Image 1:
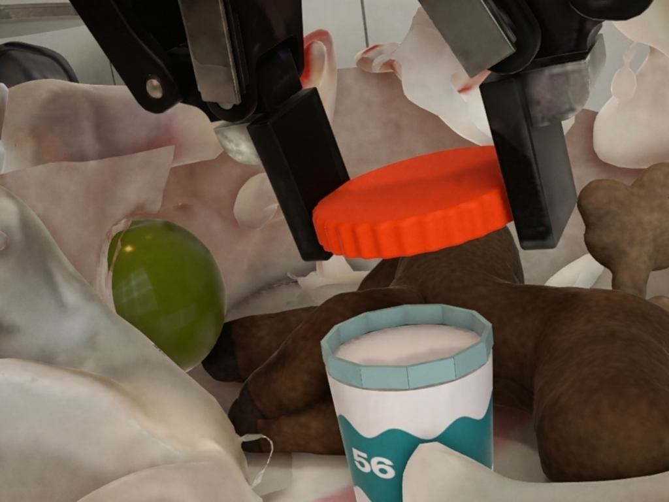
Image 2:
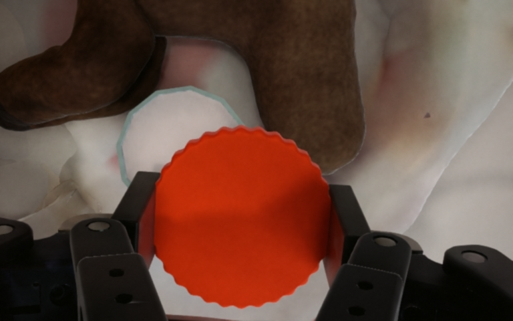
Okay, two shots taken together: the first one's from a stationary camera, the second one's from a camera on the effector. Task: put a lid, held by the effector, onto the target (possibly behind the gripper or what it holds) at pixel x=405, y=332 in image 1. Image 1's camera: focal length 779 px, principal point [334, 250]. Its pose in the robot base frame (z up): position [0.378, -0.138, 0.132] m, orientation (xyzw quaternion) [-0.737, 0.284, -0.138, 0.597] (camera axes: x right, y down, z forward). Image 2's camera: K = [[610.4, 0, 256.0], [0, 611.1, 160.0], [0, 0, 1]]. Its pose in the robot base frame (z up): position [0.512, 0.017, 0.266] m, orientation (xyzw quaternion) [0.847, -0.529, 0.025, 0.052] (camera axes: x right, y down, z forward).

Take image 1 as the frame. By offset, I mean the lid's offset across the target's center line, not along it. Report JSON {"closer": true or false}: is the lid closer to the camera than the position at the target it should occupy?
{"closer": true}
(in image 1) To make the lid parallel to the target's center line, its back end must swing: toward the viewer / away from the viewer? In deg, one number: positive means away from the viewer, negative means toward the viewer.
5
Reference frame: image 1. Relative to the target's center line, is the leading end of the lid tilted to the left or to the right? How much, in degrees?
Right, 7°
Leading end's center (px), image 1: [428, 213]
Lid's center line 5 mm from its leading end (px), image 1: [423, 193]
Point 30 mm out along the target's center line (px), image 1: [392, 224]
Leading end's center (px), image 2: [241, 214]
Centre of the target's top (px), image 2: [184, 153]
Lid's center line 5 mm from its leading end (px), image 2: [241, 219]
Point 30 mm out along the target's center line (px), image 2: [182, 158]
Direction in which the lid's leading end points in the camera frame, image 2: [-0.01, -0.19, 0.98]
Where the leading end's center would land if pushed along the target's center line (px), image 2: [233, 198]
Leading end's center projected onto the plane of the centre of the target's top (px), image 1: [444, 360]
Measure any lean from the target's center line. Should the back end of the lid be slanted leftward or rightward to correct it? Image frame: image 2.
It should be slanted rightward.
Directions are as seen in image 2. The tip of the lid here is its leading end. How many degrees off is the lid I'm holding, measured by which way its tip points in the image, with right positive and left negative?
5°
